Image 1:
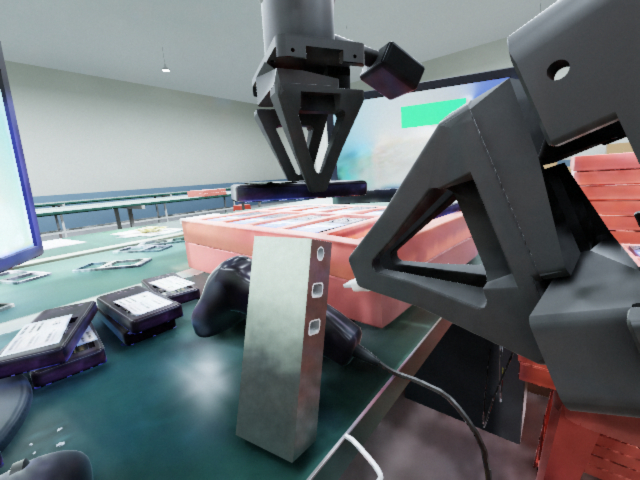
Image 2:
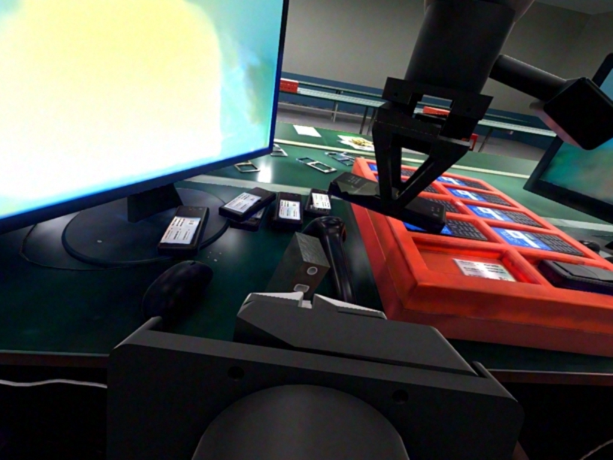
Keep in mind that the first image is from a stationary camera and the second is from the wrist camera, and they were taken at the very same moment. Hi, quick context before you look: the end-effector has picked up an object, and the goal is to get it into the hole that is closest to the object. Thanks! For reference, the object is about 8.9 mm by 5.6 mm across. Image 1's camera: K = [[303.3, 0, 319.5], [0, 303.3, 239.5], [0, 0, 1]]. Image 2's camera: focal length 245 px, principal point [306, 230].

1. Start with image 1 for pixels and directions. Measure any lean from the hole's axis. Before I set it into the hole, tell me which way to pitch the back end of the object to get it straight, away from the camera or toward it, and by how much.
Away from the camera by 20°

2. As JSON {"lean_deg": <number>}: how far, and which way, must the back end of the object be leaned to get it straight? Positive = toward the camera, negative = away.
{"lean_deg": -20}

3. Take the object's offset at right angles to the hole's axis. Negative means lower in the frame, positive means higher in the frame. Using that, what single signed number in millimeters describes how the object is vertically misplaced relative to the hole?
+5.2 mm

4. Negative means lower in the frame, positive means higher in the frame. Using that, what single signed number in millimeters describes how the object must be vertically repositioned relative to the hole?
-5.2 mm

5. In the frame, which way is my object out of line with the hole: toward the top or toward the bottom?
top

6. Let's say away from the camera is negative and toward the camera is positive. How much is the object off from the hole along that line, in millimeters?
+3.5 mm

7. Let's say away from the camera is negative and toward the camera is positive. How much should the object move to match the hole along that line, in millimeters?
-3.5 mm

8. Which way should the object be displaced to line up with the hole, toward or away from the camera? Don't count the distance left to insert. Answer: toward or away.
away

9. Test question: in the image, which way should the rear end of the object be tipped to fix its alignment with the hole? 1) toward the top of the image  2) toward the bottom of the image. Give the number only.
2

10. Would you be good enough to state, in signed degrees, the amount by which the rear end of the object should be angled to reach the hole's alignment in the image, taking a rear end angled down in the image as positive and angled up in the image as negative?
+6°

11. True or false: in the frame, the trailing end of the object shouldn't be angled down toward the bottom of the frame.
False

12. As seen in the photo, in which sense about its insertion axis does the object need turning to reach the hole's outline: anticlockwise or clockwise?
clockwise
